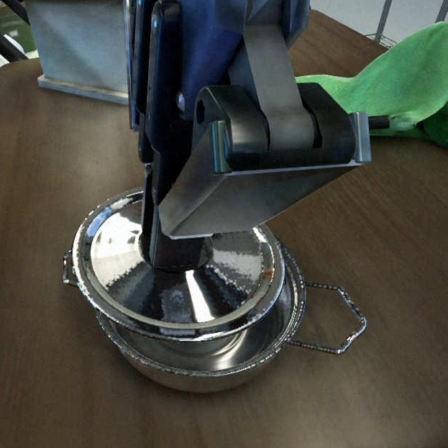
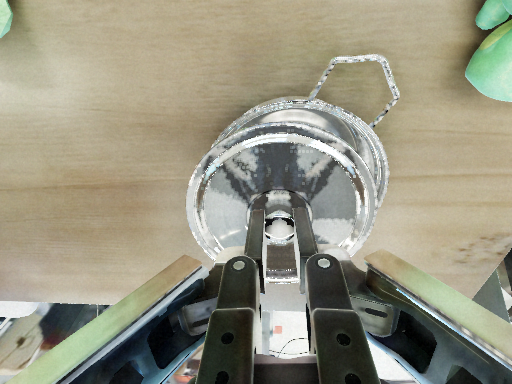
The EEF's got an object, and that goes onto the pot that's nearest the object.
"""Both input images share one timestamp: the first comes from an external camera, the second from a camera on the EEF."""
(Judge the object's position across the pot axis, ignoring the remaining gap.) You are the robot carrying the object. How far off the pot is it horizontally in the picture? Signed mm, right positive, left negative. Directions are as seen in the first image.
-7.8 mm
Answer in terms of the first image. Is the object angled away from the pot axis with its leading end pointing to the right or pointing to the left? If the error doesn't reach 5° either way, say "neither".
Left
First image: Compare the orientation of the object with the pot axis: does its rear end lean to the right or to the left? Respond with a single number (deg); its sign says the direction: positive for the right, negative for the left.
7
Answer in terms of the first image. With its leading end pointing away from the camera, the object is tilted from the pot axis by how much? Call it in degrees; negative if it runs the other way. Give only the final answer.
-1
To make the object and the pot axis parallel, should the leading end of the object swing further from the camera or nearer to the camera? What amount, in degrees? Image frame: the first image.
Further, 1°
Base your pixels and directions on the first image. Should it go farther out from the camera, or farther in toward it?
Farther in toward the camera, 6.3 mm.
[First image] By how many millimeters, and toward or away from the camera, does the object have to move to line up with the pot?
6.3 mm toward the camera.
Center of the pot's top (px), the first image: (192, 275)
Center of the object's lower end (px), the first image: (174, 250)
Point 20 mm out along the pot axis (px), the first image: (191, 246)
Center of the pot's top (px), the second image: (292, 192)
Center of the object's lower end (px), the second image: (279, 214)
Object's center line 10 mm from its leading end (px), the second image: (279, 225)
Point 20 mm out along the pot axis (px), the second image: (294, 216)
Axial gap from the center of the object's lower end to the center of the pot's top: 1.12 cm
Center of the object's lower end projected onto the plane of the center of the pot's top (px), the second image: (278, 201)
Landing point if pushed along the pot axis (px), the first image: (175, 265)
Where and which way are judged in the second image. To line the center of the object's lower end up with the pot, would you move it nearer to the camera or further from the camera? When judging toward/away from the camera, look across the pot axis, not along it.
Nearer
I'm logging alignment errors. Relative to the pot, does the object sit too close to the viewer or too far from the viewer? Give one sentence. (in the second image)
It sits too far from the viewer.
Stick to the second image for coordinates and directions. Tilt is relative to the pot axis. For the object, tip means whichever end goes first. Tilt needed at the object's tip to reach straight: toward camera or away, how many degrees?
Toward, 7°
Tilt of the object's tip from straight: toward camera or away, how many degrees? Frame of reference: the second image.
Away, 7°
